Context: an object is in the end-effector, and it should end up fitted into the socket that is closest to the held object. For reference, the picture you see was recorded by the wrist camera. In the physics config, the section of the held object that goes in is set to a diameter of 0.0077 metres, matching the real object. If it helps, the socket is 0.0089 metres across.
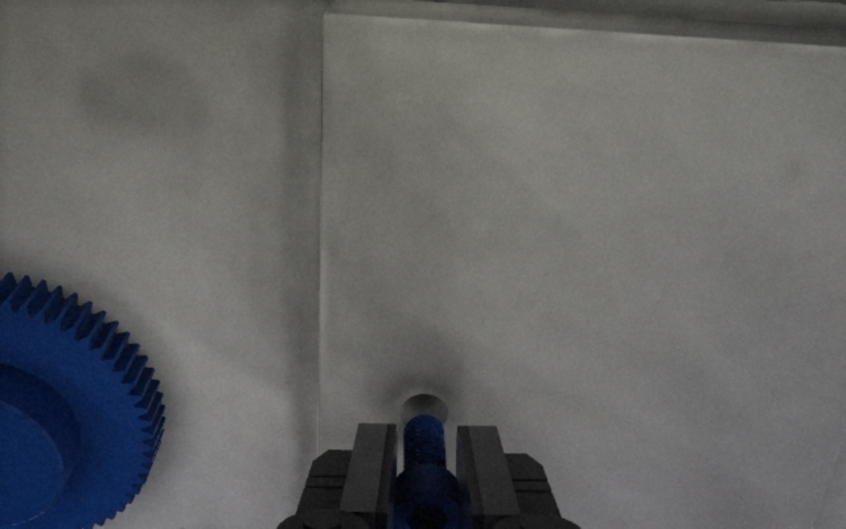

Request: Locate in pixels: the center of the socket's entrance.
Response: (423, 414)

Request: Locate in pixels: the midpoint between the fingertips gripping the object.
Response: (427, 493)

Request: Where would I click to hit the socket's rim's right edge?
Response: (447, 414)

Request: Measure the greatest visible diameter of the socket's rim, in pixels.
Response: 47 px

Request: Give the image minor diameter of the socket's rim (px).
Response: 37 px

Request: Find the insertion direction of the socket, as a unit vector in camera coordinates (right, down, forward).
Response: [-0.01, -0.47, 0.88]

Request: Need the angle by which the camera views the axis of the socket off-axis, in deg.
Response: 37.7°

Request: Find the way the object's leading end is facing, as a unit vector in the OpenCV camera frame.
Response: [-0.02, -0.39, 0.92]

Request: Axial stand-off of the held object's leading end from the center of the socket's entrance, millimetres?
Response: 1 mm

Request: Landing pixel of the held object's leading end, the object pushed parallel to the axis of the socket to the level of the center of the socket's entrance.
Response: (423, 427)

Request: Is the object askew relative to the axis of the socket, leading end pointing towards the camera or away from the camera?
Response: away

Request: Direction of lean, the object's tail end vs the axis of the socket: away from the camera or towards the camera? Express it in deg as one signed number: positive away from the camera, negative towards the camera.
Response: -5.1

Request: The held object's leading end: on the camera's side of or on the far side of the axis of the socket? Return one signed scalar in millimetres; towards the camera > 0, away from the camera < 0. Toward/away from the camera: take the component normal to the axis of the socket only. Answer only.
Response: -3

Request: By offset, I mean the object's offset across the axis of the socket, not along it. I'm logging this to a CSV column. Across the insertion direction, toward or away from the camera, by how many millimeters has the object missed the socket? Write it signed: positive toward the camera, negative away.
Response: -3
